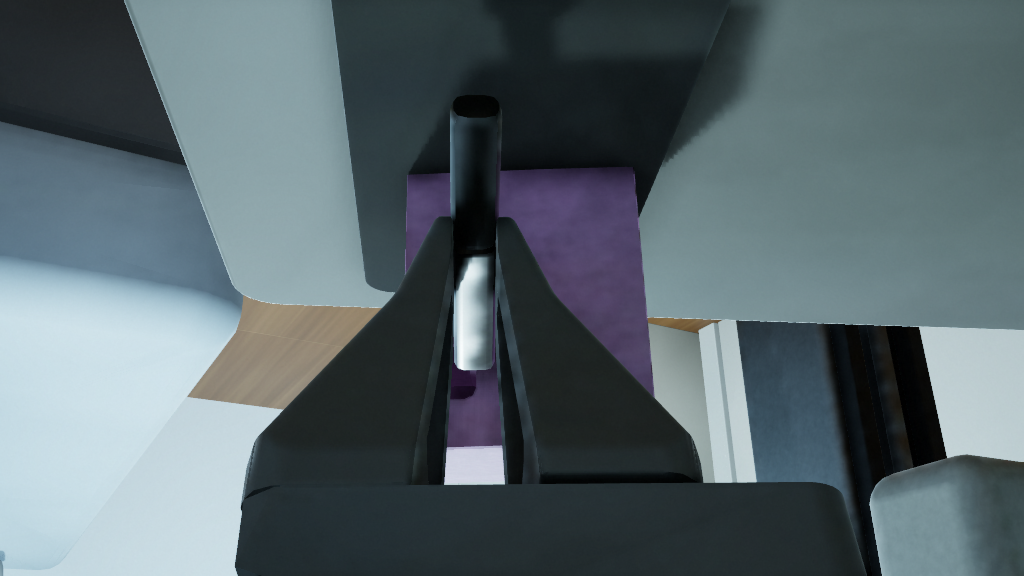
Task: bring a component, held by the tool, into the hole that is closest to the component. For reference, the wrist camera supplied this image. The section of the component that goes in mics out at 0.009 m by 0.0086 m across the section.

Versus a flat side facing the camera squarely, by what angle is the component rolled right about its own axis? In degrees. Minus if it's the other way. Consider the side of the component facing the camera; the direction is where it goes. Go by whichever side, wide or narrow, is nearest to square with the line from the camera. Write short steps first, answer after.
Across its leading end, its midline runs from (454, 357) to (494, 356)
Square to the camera, that would run from (454, 357) to (494, 357)
So it's rolled about 2° right
Answer: +2
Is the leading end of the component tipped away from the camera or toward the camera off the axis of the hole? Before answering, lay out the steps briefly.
If it were straight, the component would be seen about 21° from end-on
It's seen about 45° from end-on
Its rear end leans 45 - 21 = 24° away from the camera, so its leading end points toward the camera
Answer: toward
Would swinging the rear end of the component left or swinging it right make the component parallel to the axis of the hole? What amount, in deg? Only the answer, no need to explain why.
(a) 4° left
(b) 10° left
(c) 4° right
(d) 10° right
b
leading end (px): (474, 357)
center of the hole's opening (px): (449, 373)
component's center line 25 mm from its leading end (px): (474, 266)
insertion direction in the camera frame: [0.04, 0.42, 0.91]
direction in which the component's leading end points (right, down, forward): [-0.03, 0.76, 0.65]
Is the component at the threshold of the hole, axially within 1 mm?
no
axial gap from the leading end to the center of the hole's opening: 8.4 mm
